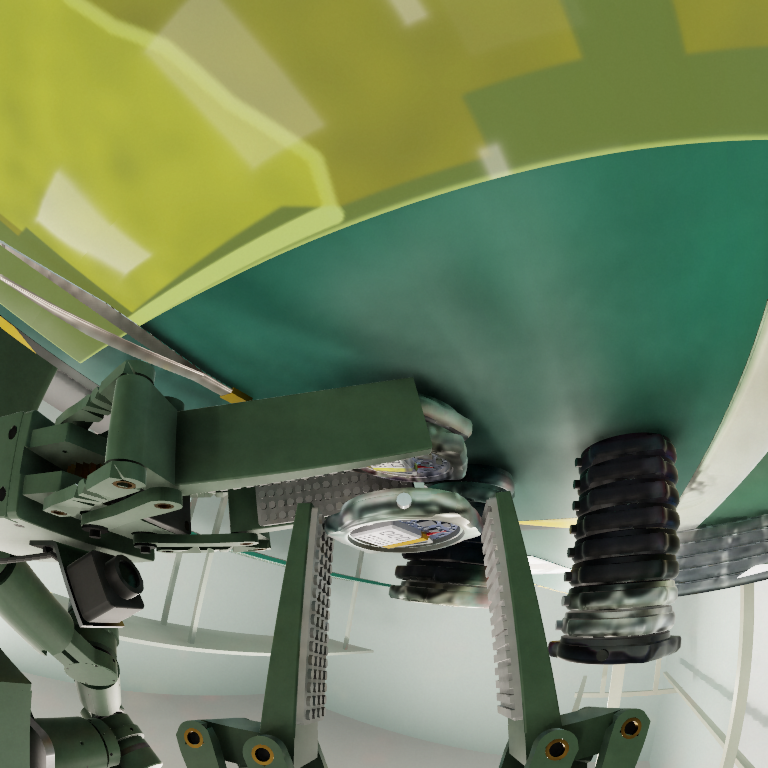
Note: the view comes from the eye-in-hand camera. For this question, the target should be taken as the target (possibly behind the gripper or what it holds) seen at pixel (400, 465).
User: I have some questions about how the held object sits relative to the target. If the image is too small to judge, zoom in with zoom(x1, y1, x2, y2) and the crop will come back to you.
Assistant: zoom(300, 360, 560, 620)
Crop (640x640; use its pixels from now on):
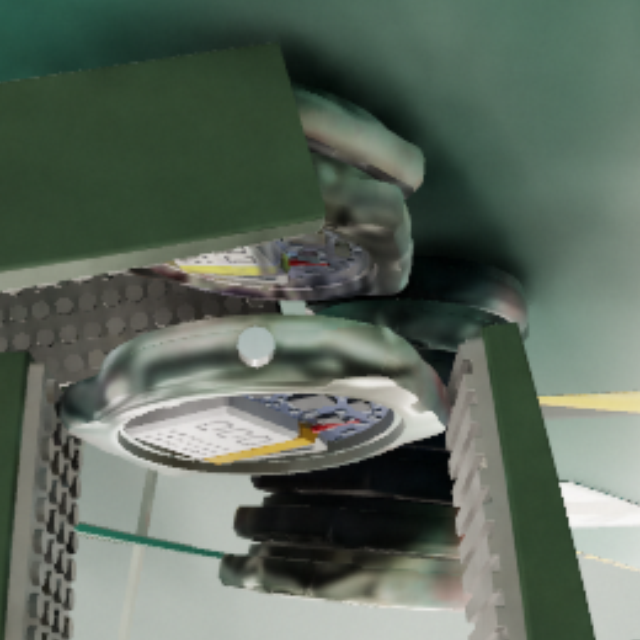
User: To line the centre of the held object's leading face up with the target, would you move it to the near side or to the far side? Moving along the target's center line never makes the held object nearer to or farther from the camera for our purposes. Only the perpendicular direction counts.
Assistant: Far side
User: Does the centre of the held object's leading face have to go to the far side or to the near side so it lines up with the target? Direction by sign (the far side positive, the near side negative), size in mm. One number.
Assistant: 4.5
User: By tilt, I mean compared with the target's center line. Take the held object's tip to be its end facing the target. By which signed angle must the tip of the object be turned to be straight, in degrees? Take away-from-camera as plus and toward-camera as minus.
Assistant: -9°
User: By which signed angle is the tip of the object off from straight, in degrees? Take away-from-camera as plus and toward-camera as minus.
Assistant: +9°
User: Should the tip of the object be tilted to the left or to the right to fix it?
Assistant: The tip should be tilted to the right.
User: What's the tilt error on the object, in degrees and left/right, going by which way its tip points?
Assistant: 9° left
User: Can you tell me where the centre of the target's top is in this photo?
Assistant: (247,260)
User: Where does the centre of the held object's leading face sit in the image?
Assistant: (258,372)
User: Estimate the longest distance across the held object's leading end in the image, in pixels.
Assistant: 319 px
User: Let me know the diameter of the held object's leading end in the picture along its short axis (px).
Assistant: 110 px
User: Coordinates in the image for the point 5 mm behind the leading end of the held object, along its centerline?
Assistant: (260,407)
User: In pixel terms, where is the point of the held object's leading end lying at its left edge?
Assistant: (99,372)
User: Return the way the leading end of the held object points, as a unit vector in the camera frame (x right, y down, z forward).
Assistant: [-0.01, -0.78, 0.63]
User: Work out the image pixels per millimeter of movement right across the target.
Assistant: 6.9
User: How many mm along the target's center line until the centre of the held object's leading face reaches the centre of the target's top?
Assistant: 17.3 mm
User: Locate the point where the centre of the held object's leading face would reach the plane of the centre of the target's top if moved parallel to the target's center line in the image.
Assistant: (275,254)
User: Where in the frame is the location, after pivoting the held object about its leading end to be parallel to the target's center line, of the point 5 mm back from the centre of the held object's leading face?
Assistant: (253,408)
